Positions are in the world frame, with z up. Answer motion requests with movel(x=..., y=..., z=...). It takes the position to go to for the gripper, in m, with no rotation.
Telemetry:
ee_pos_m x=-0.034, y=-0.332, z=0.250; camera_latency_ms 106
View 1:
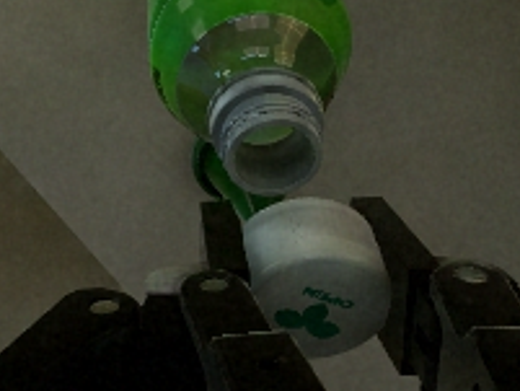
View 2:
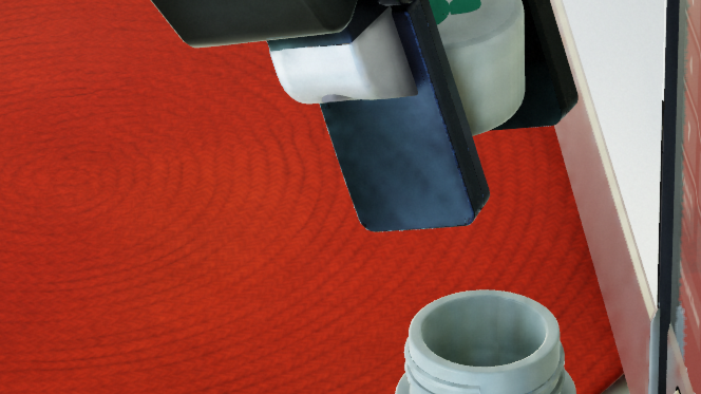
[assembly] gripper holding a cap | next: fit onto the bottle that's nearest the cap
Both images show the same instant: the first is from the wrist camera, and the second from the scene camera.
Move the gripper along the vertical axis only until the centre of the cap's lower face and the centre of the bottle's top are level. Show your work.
Now at x=-0.034, y=-0.332, z=0.250
Move by x=0.000, y=0.000, z=-0.043
x: -0.034 + 0.000 = -0.034
y: -0.332 + 0.000 = -0.332
z: 0.250 - 0.043 = 0.207
So: movel(x=-0.034, y=-0.332, z=0.207)
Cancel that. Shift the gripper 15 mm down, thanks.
movel(x=-0.034, y=-0.332, z=0.235)
